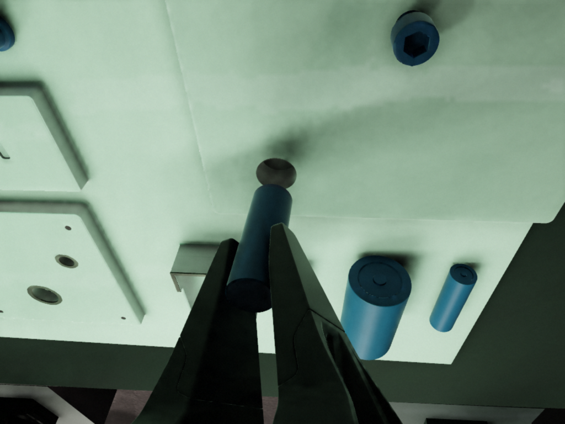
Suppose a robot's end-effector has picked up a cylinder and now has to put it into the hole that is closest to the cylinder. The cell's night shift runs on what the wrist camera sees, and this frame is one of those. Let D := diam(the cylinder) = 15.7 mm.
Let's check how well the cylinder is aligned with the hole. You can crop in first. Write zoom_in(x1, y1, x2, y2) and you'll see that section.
zoom_in(180, 120, 420, 360)
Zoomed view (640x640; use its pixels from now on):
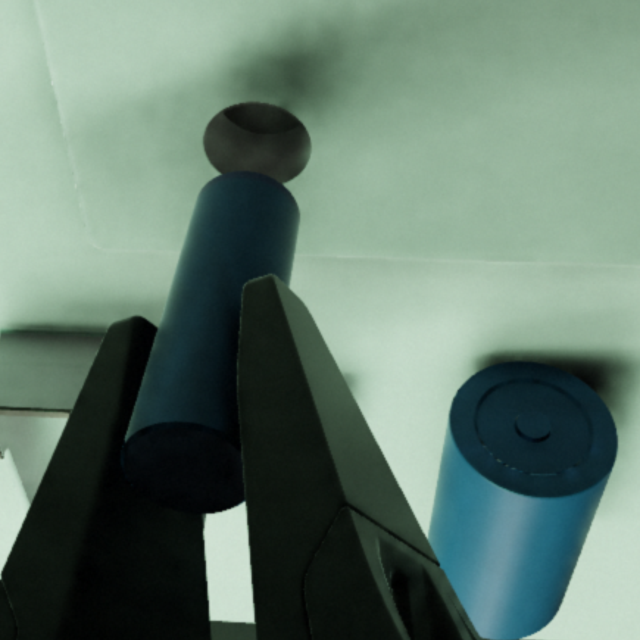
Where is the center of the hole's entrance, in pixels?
(257, 146)
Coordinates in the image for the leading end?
(247, 212)
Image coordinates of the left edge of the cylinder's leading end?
(195, 203)
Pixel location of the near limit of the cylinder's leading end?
(254, 169)
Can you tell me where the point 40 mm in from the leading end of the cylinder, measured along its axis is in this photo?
(202, 412)
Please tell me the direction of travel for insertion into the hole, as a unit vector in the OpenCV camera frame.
[0.08, -0.70, 0.71]
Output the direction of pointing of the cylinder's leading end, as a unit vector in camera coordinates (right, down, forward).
[0.12, -0.62, 0.78]
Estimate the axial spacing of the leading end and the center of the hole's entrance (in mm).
13.4 mm
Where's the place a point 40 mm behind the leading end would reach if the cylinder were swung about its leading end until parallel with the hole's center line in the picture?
(214, 435)
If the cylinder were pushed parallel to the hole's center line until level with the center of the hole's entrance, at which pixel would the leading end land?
(256, 155)
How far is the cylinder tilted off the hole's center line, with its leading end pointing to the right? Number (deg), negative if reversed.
3
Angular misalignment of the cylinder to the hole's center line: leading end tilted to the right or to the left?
Right
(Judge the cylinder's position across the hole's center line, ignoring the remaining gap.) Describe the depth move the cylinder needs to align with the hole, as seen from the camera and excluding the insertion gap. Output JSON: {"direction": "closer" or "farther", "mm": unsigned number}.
{"direction": "closer", "mm": 1.8}
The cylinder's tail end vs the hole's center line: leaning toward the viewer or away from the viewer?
Toward
